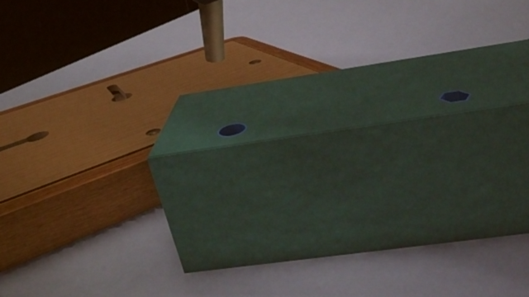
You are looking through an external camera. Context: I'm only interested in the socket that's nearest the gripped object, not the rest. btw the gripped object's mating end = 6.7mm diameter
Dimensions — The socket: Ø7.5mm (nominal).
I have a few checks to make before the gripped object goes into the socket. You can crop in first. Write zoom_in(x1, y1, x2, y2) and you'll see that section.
zoom_in(100, 0, 320, 220)
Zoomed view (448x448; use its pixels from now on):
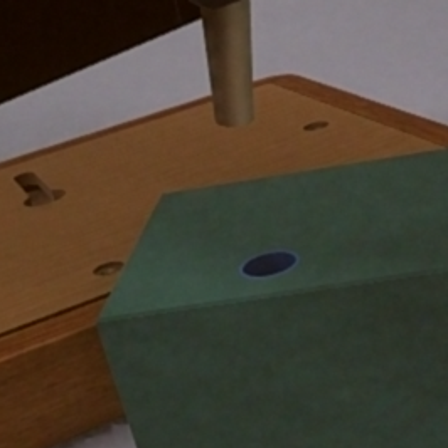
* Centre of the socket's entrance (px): x=269, y=264
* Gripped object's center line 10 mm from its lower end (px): x=228, y=44
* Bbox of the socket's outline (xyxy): [242, 252, 295, 276]
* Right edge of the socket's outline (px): x=295, y=257
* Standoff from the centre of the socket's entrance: 20.9 mm
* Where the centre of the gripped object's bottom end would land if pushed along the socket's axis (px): x=268, y=263

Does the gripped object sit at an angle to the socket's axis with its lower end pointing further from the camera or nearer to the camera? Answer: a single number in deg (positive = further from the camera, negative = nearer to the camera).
10

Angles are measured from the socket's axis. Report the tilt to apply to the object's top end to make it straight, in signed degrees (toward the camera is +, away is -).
-10°
